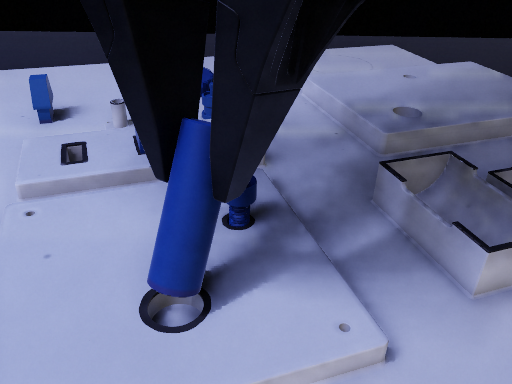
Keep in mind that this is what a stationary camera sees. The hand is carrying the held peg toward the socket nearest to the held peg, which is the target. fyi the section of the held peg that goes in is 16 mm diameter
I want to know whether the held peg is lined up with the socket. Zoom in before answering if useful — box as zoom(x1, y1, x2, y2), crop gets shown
zoom(20, 104, 300, 384)
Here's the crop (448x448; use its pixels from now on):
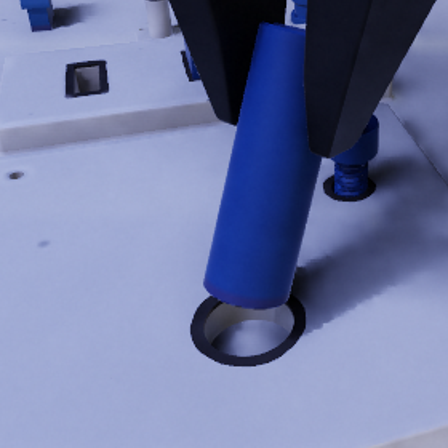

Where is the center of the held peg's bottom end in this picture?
(245, 291)

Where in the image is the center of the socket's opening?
(249, 322)

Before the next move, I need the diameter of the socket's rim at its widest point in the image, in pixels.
91 px

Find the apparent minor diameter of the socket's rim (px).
64 px

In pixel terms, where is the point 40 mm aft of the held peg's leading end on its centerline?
(292, 82)

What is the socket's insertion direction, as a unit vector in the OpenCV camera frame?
[-0.03, 0.85, 0.52]

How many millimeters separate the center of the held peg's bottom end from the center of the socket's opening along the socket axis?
8 mm

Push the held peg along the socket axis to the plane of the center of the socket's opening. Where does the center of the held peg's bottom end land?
(248, 322)

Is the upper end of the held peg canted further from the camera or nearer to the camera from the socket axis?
Further

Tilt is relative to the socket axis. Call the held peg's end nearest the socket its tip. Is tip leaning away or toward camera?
toward

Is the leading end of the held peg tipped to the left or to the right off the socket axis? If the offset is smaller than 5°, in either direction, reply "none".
Left

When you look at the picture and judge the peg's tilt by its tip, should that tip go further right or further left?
The tip should go further right.

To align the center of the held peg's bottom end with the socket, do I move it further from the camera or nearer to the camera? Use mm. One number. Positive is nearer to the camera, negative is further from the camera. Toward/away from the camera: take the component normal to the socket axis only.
0

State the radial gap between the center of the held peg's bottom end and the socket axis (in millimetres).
0 mm
